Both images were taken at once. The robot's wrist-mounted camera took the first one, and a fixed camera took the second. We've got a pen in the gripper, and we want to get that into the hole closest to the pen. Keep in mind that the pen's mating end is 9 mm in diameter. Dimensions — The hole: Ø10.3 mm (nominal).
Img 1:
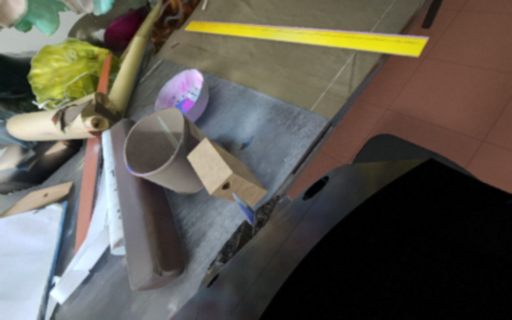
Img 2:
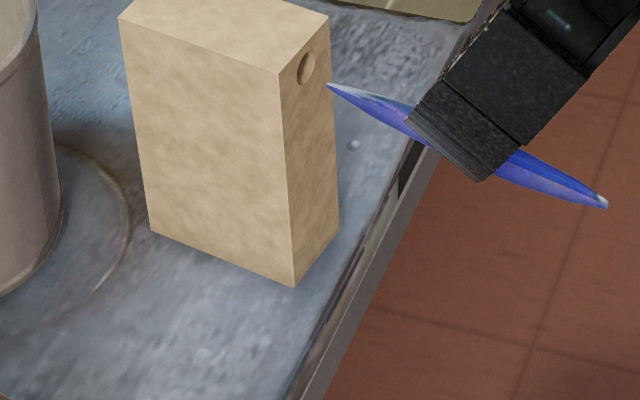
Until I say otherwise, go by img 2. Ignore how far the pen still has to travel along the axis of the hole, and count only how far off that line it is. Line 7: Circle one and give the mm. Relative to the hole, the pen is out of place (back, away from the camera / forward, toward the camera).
Back, away from the camera, 2 mm
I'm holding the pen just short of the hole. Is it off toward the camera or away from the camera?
It's off away from the camera.
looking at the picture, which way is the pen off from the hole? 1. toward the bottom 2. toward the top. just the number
1
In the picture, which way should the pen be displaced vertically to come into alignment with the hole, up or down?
Up
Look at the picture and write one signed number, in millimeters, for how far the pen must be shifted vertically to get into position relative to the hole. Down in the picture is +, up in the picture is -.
-2 mm
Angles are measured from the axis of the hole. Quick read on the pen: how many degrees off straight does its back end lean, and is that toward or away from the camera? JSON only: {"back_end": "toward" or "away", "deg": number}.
{"back_end": "away", "deg": 7}
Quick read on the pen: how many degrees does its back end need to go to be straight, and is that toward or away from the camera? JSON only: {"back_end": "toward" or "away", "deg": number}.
{"back_end": "toward", "deg": 7}
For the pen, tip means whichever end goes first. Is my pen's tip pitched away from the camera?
No.
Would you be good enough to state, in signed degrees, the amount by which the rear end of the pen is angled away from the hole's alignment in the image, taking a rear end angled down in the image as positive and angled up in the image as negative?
+4°
